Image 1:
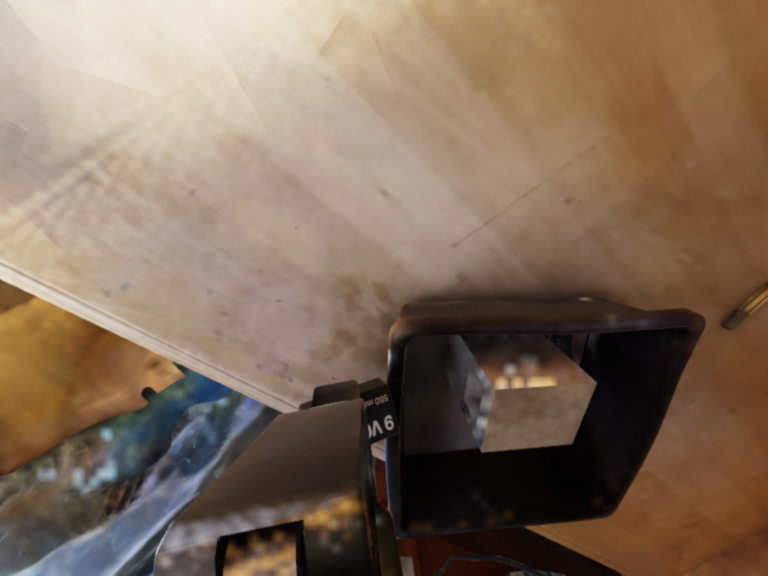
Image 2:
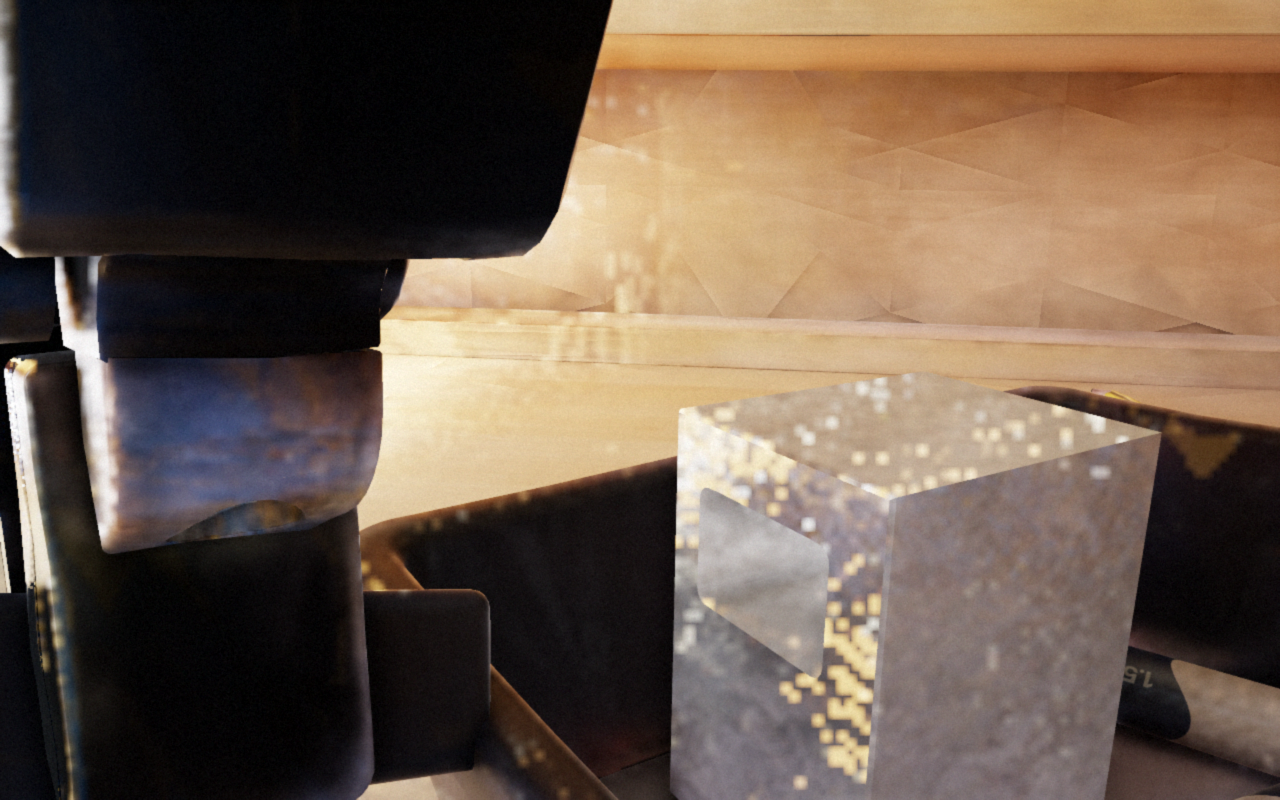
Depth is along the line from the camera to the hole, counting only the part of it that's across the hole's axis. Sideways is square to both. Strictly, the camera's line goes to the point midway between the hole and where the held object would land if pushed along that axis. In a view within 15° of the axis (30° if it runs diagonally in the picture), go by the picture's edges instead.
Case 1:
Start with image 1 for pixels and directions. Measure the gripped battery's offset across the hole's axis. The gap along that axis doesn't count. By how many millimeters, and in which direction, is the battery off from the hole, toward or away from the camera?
1.6 mm away from the camera
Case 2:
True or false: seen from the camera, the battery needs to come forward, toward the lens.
True
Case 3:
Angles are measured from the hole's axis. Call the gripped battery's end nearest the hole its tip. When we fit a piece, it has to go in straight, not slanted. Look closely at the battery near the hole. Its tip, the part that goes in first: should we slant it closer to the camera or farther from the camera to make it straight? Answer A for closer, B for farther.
A
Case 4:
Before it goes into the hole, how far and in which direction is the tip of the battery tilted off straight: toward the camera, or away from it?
7° away from the camera
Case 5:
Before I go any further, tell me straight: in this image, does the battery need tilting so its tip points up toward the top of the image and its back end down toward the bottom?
No
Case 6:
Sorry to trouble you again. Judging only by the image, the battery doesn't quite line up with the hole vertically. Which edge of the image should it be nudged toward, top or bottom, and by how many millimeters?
Top, 2.3 mm
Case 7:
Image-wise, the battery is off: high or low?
Low
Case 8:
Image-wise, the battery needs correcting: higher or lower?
Higher
